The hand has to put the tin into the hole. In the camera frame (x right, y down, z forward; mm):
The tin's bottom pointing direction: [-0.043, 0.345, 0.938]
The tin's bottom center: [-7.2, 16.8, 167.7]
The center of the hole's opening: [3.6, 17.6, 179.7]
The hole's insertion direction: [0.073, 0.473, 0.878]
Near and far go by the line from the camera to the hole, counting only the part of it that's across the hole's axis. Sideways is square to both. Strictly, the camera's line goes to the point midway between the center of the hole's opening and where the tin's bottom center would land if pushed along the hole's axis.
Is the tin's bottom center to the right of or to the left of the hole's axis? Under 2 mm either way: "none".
left

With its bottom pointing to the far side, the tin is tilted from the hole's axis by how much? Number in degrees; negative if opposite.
9

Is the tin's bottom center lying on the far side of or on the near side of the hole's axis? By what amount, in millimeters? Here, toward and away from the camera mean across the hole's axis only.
near side, 2.9 mm

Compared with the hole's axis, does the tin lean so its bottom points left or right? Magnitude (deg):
left, 5 degrees
